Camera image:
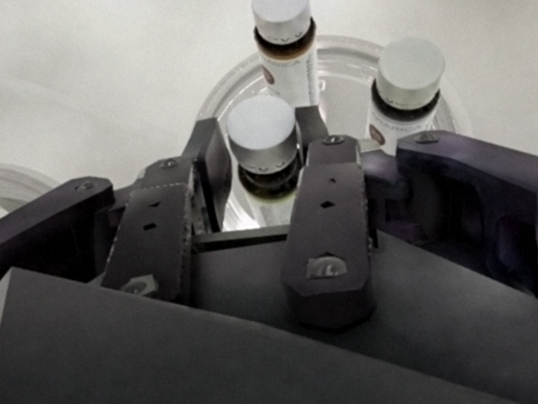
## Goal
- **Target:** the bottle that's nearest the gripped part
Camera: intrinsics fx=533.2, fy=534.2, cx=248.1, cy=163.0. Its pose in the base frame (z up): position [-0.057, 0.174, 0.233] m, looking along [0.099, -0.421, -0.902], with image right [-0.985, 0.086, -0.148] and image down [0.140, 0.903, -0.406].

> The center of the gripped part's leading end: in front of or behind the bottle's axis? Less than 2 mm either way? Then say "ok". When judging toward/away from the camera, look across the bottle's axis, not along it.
ok
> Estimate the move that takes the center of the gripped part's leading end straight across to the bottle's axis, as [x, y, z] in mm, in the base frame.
[0.1, -0.2, 0.0]
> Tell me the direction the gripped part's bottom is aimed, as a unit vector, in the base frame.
[0.02, 0.18, -0.98]
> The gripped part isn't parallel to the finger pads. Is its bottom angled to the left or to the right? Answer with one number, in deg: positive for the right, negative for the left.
-0.4
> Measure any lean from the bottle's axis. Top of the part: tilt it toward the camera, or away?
Toward
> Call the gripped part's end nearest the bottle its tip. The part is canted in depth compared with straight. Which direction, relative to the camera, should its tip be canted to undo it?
Away from the camera
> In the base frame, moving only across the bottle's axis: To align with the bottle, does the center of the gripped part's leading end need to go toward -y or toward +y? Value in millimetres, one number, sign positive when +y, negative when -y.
0
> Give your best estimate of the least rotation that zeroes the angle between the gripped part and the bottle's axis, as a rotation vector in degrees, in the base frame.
[-11, 1, 0]
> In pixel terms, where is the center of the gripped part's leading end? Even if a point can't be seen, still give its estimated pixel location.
[265, 147]
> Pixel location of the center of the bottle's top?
[267, 155]
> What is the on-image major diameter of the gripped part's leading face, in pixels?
64 px
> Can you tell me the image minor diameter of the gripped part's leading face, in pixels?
51 px
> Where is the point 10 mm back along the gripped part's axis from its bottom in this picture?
[261, 128]
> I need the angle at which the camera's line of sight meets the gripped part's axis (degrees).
37.1 deg
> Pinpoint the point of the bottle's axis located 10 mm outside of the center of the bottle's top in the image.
[264, 142]
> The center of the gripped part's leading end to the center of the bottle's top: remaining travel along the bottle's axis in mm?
7 mm
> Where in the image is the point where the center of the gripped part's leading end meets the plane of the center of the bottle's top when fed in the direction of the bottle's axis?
[268, 156]
